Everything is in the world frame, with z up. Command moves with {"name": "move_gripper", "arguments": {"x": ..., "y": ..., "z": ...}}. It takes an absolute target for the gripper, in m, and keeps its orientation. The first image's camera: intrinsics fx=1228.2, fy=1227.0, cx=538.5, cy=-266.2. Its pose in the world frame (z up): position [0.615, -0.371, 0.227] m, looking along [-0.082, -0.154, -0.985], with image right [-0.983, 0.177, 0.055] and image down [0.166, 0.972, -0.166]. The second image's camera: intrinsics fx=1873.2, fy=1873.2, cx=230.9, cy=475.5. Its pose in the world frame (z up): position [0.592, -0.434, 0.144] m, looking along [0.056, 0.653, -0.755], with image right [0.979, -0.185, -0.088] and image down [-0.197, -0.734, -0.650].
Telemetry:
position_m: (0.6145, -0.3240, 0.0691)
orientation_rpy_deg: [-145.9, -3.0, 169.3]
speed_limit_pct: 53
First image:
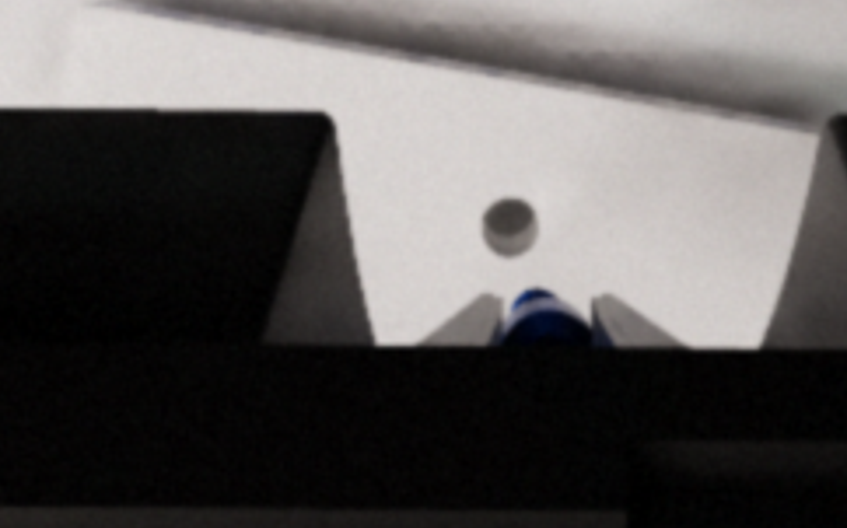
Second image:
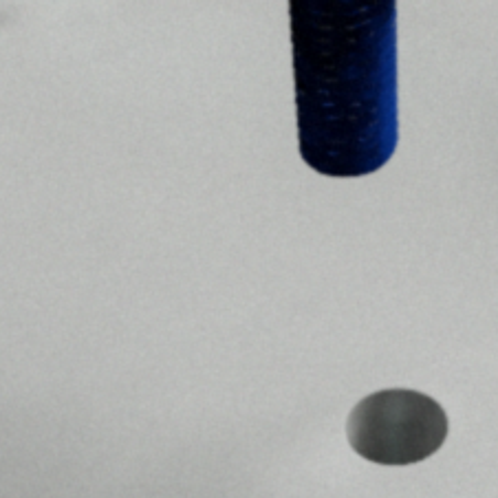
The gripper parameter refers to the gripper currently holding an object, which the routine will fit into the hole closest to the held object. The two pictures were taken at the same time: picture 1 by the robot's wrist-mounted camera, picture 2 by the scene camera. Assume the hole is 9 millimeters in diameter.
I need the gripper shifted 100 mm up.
{"name": "move_gripper", "arguments": {"x": 0.6145, "y": -0.3240, "z": 0.1691}}
